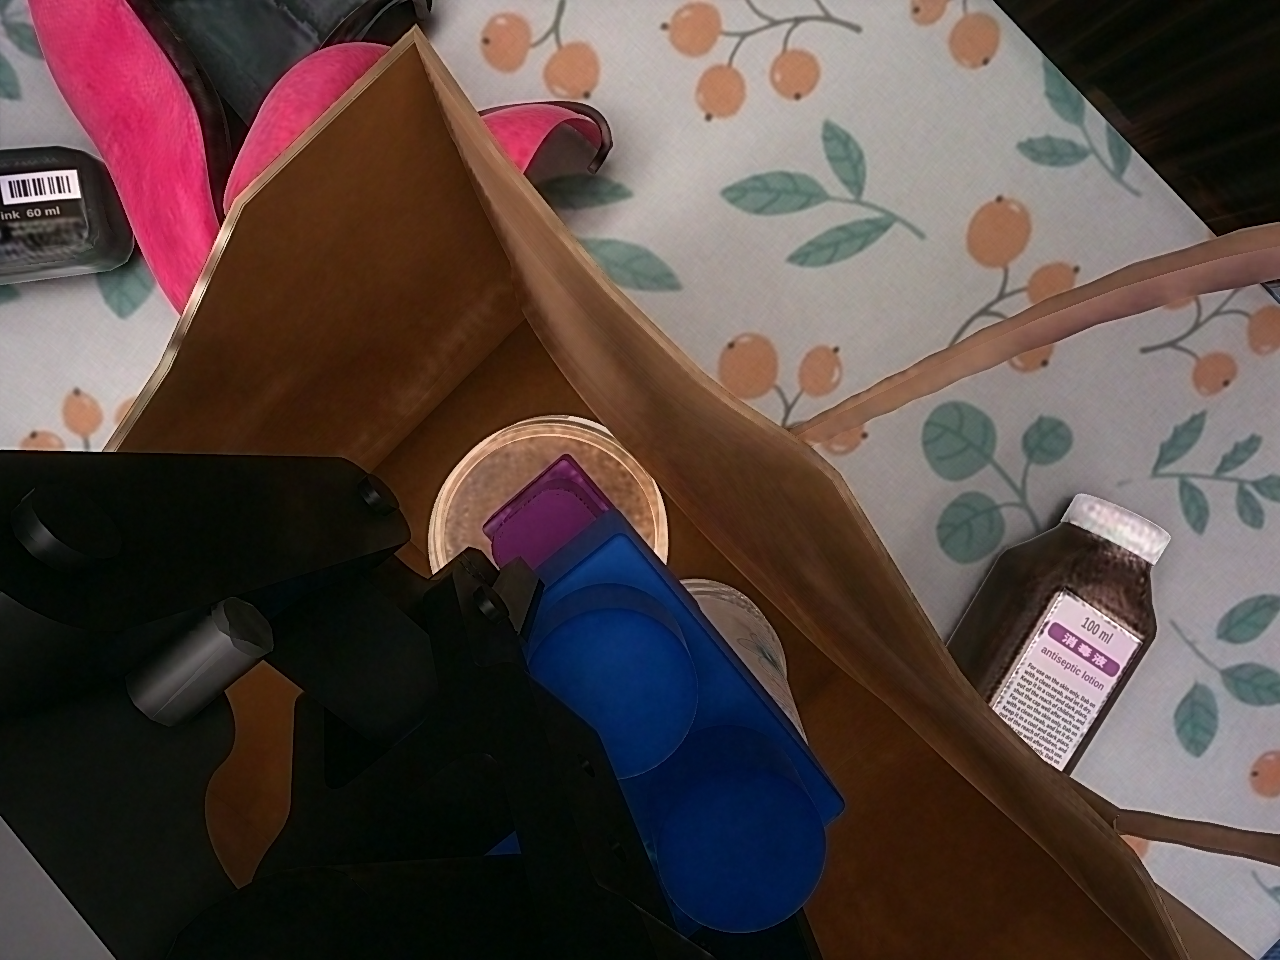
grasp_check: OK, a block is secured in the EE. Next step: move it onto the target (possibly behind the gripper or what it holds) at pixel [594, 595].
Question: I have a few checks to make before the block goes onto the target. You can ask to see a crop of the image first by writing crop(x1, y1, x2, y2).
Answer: crop(180, 370, 770, 960)
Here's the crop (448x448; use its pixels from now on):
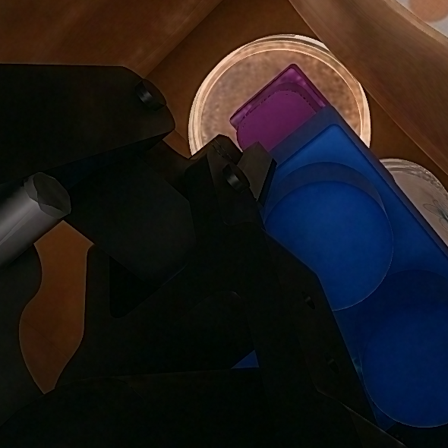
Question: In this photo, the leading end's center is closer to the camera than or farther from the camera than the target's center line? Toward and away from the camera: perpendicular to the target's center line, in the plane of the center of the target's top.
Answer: Farther
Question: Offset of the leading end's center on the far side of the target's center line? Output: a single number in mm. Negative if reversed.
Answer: 15.2
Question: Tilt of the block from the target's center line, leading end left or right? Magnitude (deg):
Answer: Left, 1°
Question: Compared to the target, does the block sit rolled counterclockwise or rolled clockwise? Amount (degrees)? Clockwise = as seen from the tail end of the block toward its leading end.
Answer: Clockwise, 1°
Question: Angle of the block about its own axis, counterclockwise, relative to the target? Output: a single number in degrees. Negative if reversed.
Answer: -1
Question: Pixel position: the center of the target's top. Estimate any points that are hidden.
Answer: (314, 171)
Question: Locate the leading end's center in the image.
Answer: (313, 259)
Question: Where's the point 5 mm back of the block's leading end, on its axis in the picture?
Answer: (313, 266)
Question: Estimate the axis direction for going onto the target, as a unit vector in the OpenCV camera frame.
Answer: [-0.05, -0.11, 0.99]
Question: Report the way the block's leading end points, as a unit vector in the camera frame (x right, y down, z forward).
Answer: [-0.07, -0.08, 0.99]
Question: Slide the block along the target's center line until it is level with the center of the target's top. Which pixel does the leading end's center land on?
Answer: (314, 215)
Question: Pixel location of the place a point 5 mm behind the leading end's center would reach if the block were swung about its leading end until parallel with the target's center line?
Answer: (312, 267)
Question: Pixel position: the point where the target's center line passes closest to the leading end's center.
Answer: (314, 206)
